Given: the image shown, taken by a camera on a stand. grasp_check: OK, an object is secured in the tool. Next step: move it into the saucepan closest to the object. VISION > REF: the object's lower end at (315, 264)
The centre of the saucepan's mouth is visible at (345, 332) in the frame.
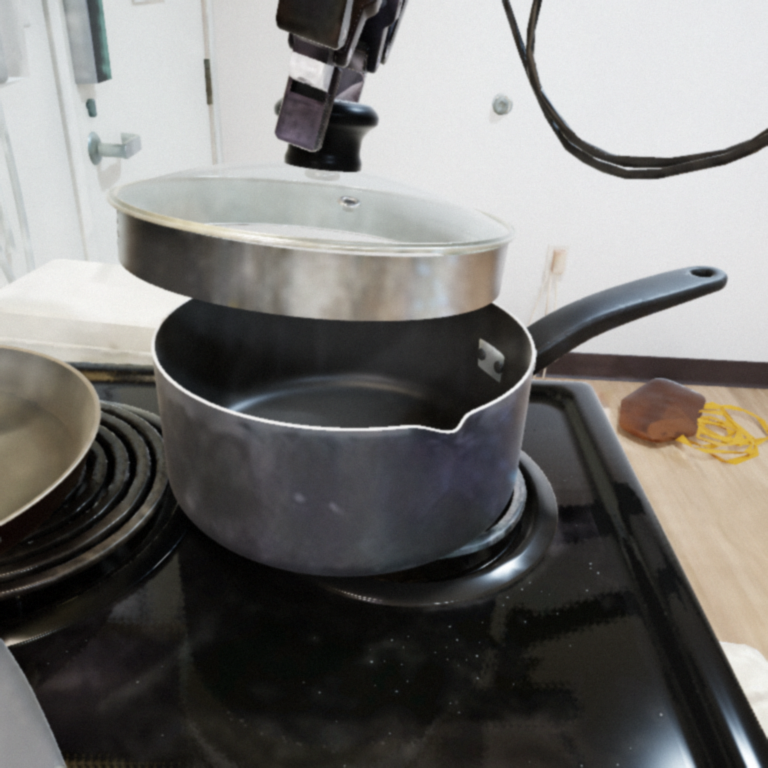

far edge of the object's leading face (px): (317, 229)
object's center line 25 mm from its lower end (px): (319, 216)
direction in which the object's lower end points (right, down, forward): [-0.11, 0.92, 0.38]
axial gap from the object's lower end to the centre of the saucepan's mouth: 37.2 mm
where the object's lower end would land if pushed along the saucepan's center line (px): (315, 328)
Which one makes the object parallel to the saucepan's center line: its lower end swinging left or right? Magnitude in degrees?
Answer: 4° right
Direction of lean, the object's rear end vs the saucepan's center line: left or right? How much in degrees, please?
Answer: 4° right
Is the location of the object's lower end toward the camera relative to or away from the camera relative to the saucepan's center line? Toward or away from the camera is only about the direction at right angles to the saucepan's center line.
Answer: away
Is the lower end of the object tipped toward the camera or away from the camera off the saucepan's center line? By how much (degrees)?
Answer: 6° toward
